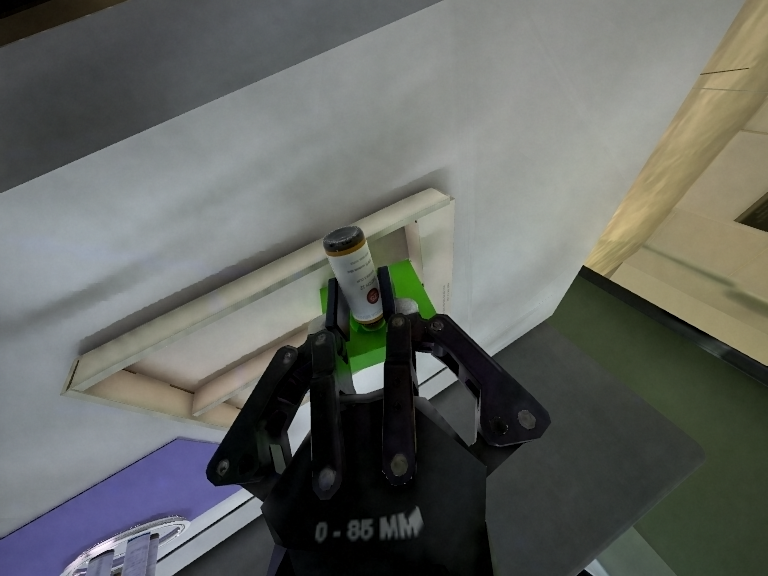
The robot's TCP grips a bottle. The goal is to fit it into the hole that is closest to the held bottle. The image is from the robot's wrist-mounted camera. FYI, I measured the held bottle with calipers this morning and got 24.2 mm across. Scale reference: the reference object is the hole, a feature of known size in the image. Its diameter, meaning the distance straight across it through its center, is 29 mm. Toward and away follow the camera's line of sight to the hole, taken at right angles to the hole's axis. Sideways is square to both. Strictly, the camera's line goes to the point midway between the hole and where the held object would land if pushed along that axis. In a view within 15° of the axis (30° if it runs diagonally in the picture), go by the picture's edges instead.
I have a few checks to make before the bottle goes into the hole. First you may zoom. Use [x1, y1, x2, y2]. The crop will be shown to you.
[270, 180, 490, 400]
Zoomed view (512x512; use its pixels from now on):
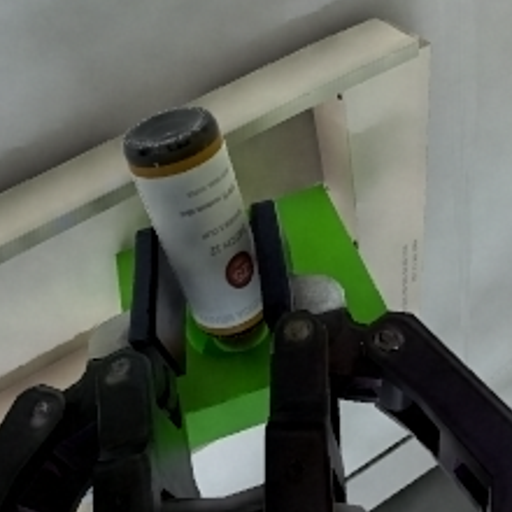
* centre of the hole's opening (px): (227, 319)
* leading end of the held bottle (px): (241, 329)
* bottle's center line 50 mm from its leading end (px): (192, 196)
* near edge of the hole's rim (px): (242, 353)
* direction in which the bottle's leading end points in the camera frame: [0.23, 0.78, 0.59]
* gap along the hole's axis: 7.4 mm
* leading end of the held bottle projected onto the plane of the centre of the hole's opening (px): (246, 341)
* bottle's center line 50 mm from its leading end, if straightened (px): (195, 224)
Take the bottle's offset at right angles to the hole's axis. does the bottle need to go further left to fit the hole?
yes
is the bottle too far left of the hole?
no
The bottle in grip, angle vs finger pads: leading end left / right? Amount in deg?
left, 1 degree
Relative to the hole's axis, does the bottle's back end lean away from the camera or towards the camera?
away
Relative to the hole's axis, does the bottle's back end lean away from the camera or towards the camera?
away
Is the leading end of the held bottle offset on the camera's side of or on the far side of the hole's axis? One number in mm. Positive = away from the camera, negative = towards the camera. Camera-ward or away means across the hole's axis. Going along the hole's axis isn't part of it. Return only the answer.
-11.0
